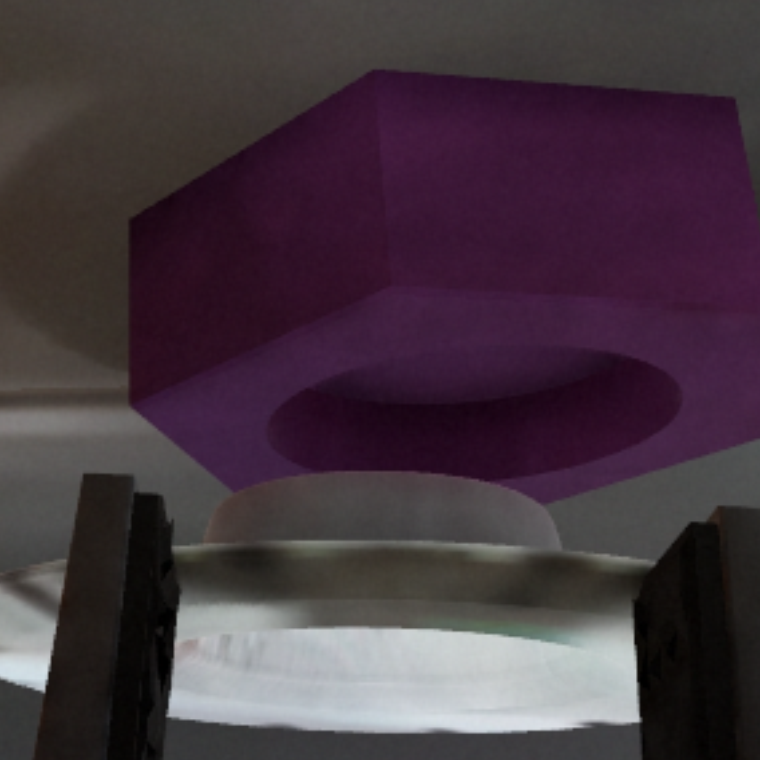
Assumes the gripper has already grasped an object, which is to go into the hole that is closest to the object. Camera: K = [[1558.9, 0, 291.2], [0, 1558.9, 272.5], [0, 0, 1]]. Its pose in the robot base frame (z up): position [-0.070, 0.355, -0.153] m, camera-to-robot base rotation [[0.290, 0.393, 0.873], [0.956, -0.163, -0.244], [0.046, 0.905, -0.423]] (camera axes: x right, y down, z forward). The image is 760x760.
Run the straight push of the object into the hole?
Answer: No. Swing the object's back end 4.5 degrees right, pivoting on its leading end. Move the object 12.0 mm right. Then slide it straight in.
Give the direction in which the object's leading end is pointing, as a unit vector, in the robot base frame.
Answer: [0.00, 0.08, -1.00]
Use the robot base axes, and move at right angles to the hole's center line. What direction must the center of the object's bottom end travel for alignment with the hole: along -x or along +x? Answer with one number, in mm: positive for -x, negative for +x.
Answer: -1.7
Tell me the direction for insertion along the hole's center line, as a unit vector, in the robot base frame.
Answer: [0.00, 0.00, -1.00]
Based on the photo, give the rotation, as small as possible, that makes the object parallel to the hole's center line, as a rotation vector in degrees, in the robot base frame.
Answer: [-5, 0, 0]
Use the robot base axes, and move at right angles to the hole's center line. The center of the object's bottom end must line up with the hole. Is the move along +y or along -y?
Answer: +y
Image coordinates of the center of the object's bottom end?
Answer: [380, 515]
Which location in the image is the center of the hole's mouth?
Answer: [472, 422]
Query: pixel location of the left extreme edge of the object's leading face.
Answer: [212, 515]
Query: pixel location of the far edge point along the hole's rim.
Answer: [472, 483]
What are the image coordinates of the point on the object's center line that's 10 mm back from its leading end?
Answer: [380, 598]
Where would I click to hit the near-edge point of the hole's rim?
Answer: [472, 345]
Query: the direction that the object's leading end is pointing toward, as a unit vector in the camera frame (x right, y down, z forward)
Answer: [0.03, -0.91, 0.41]
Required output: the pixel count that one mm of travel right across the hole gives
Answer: 8.2
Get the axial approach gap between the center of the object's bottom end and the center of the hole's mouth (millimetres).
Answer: 10.6
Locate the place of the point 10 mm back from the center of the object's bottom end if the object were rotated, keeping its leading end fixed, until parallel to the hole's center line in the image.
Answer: [386, 597]
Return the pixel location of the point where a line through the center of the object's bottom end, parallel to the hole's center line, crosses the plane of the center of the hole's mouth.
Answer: [374, 432]
